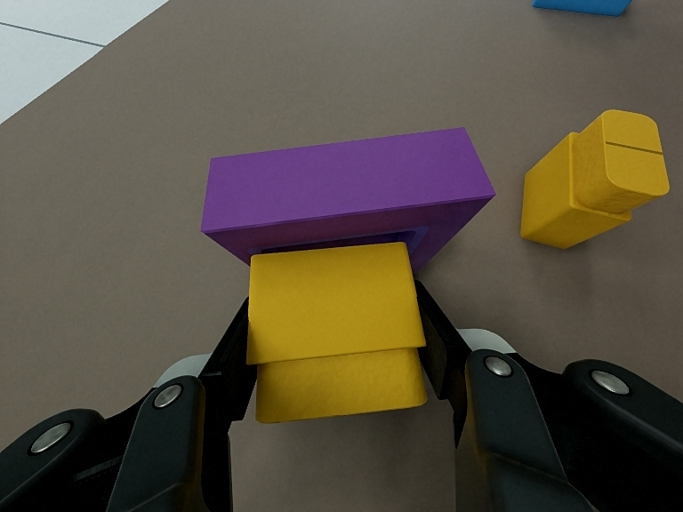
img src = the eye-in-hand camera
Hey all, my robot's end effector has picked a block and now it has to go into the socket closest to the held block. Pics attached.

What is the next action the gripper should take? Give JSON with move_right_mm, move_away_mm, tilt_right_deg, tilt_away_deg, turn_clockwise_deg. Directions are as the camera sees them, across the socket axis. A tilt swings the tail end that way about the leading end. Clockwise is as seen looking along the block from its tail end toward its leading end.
{"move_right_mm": 4.6, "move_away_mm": 0.0, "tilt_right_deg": 1, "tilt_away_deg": 0, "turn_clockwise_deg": -2}
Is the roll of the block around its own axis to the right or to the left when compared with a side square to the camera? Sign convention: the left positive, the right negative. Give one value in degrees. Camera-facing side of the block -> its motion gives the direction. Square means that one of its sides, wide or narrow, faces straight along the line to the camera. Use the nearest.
+1
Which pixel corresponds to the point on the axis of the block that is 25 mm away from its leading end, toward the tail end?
(335, 317)
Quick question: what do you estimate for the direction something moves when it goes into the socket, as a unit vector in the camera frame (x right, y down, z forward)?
[-0.12, -0.92, 0.37]
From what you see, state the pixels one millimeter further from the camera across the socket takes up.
0.8
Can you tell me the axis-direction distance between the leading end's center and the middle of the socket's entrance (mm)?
2.6
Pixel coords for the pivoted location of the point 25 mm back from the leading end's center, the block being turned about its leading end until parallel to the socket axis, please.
(336, 317)
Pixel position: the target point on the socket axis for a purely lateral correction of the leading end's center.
(340, 259)
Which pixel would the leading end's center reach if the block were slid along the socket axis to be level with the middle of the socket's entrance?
(330, 255)
